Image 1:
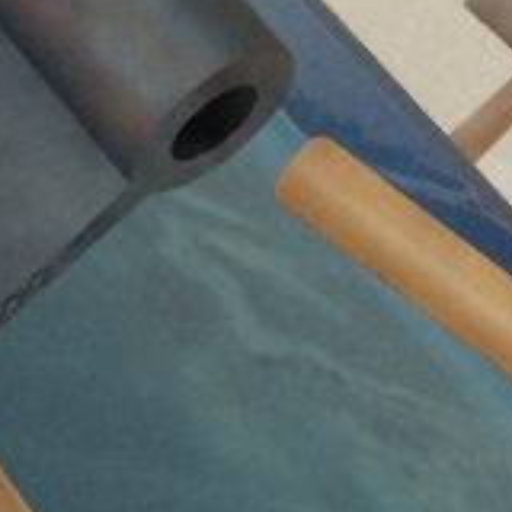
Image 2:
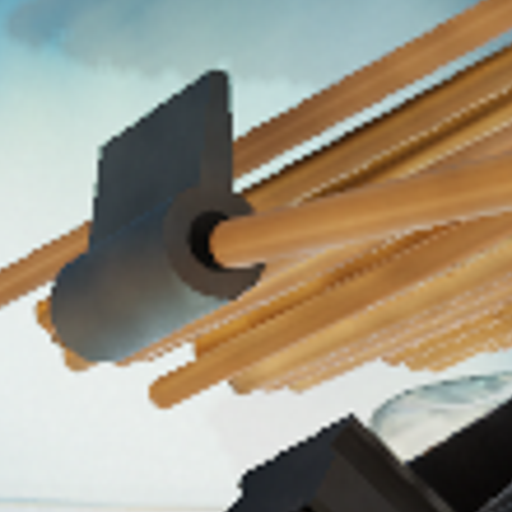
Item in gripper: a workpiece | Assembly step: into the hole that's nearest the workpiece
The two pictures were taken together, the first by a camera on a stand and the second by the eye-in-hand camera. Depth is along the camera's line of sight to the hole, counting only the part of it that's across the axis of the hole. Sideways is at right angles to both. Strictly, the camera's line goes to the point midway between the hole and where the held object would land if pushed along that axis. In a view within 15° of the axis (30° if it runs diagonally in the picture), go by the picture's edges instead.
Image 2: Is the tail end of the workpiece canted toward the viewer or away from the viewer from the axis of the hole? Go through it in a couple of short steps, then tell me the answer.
Leading end at (232, 243)
50 mm back along its center line: (388, 208)
If it were straight, that would be at (418, 136)
The difference has a component of 55.7 px toward the viewer
At about 6.1 px/mm, that's 55.7 / 6.1 = 9.1 mm
Its tail end leans asin(9.1 / 50) = 10° that way, so its leading end points away from the viewer
=> toward
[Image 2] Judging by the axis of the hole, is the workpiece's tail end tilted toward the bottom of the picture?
yes
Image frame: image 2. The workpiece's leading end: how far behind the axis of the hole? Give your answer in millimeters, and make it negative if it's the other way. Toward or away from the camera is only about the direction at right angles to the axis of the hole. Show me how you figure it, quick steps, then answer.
Image 2: leading end at (232, 243), hole at (216, 240)
Image 1: leading end at (298, 167), hole at (214, 123)
Let g be the gap along the axis, d the offset away from image 2's camera, and s the offset downward in image 2
s ≈ 1.6 mm
In image 2 it looks 1.8 mm out along the axis: 0.55 g + 0.84 d = 1.8
In image 1 it looks 7.4 mm out along the axis: 0.93 g - 0.26 d - 0.26 s = 7.4
Solving: g = 7.6 mm, d = -2.8 mm
=> -2.8
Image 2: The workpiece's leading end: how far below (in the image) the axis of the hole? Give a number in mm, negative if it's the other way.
1.6
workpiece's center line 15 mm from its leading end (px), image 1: (434, 270)
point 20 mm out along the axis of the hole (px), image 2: (283, 201)
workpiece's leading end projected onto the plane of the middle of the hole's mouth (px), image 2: (207, 258)
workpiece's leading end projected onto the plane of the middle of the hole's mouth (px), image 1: (244, 103)
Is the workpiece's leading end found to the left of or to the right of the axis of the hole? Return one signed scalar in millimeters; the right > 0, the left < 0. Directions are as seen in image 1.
3.1
